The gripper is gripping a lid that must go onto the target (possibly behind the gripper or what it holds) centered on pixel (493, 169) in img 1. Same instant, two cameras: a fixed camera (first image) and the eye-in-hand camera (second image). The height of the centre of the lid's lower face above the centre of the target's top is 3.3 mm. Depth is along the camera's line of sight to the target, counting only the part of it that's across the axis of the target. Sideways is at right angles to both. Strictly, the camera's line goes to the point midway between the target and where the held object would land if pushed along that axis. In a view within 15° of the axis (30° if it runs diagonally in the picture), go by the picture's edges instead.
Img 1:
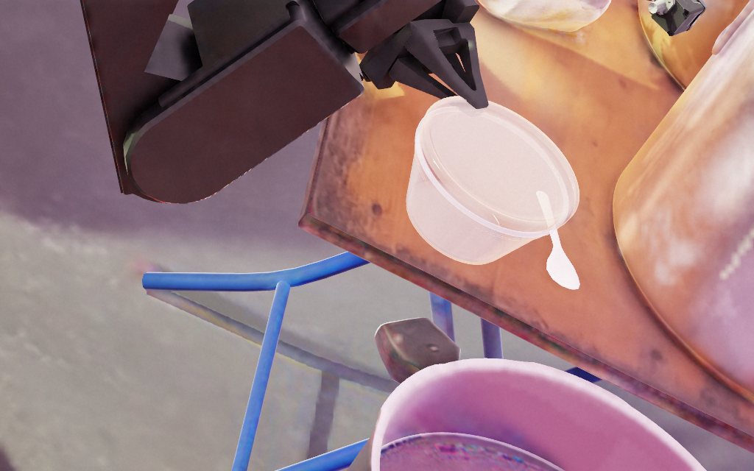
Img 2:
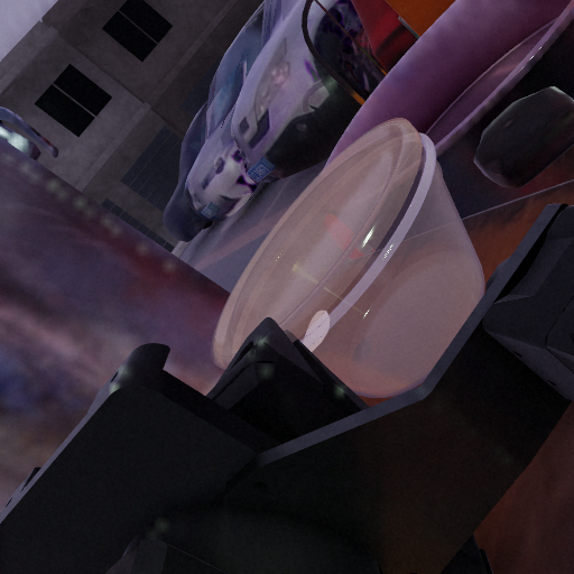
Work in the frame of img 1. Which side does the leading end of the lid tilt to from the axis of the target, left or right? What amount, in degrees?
0°
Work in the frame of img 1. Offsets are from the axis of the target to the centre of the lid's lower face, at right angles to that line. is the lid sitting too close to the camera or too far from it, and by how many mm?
too far from the camera, 2.2 mm
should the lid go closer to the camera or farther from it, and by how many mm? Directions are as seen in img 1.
closer to the camera, 2.2 mm
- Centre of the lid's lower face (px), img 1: [497, 166]
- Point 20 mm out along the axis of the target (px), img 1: [506, 152]
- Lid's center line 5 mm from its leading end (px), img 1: [500, 161]
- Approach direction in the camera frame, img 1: [-0.47, 0.66, 0.59]
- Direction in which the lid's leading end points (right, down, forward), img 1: [-0.46, 0.67, 0.59]
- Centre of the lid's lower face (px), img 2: [310, 247]
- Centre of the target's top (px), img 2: [318, 247]
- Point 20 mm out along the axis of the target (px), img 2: [286, 222]
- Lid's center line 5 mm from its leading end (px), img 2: [302, 240]
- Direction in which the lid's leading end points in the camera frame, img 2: [0.77, 0.57, 0.28]
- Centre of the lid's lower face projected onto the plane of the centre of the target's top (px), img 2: [315, 251]
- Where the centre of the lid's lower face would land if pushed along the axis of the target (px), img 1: [495, 168]
